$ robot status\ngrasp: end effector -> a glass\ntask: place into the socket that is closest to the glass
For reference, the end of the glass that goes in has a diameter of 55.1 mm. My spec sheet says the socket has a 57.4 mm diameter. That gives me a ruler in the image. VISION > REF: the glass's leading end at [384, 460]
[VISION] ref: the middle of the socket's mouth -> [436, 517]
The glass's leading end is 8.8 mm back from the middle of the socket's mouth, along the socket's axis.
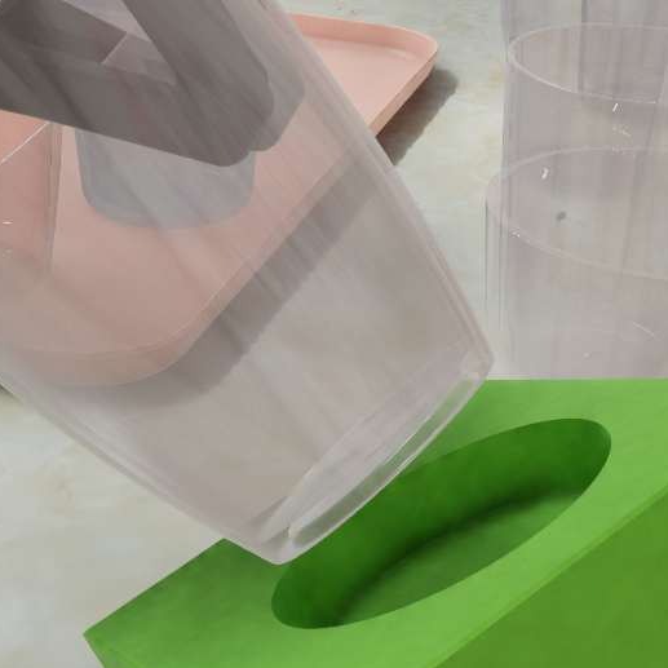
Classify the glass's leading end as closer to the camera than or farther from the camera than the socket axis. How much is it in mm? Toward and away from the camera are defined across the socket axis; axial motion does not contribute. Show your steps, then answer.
Leading end at [384, 460], socket at [436, 517]
Gap along the axis ≈ 8.8 mm
Pushed straight in, it lands at [410, 507]
Its miss has a component of 21.6 px farther from the camera
Scale that way ≈ 1.95 px/mm
Offset = 21.6 / 1.95 = 11.1 mm
So: 11.1 mm farther

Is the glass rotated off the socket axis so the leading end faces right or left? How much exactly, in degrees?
15° right

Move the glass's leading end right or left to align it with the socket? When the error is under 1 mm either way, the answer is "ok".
right

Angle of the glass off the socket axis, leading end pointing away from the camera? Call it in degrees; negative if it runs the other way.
-8
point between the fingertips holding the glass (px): [262, 116]
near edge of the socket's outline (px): [470, 576]
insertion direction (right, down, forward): [0.47, 0.84, 0.27]
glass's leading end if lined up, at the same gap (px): [410, 468]
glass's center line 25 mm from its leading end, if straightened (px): [308, 322]
